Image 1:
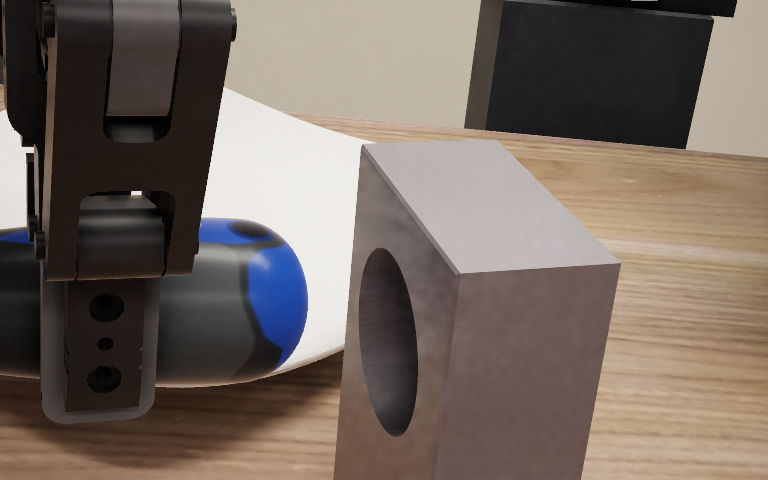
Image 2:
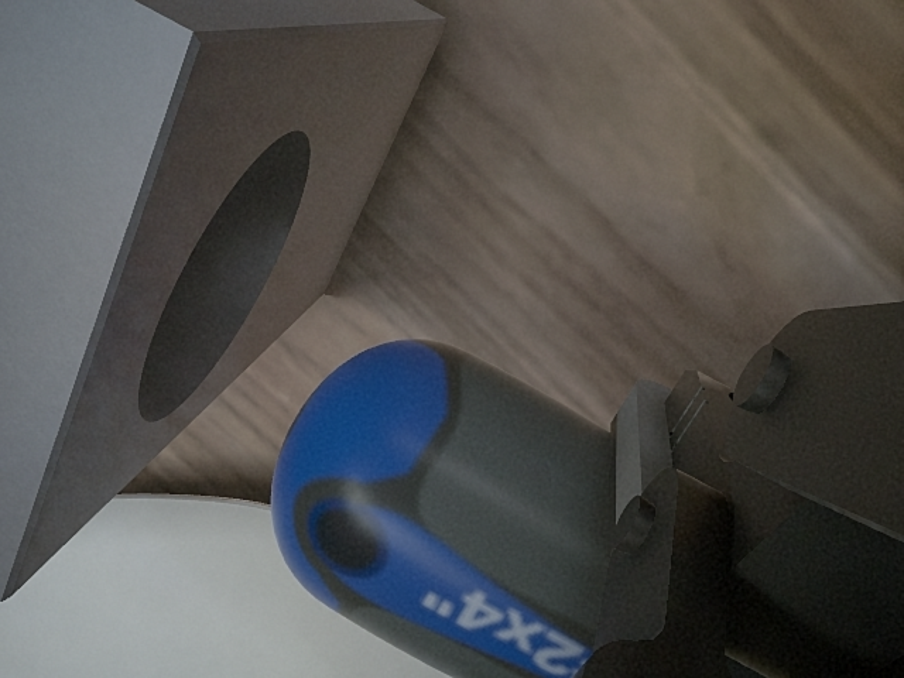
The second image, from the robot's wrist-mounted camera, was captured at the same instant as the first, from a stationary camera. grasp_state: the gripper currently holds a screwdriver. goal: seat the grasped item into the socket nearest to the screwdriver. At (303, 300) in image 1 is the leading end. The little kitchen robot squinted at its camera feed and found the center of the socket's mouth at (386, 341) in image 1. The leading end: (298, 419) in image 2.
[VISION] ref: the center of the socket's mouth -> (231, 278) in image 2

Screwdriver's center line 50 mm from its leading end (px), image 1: (76, 300)
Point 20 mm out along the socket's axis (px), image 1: (299, 348)
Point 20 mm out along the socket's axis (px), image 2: (362, 349)
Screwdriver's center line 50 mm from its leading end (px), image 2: (634, 609)
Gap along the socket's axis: 17.0 mm
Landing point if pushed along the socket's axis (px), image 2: (184, 359)
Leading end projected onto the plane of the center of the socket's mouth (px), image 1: (374, 295)
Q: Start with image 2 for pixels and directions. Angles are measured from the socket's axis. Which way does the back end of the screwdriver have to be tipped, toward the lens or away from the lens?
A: Away from the lens
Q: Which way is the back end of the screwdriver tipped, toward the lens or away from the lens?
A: Toward the lens
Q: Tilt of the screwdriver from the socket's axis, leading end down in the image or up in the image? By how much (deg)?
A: Up, 1 deg
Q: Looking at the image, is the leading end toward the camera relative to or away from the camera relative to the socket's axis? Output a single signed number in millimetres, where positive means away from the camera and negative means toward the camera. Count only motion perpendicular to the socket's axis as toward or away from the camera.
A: -0.2
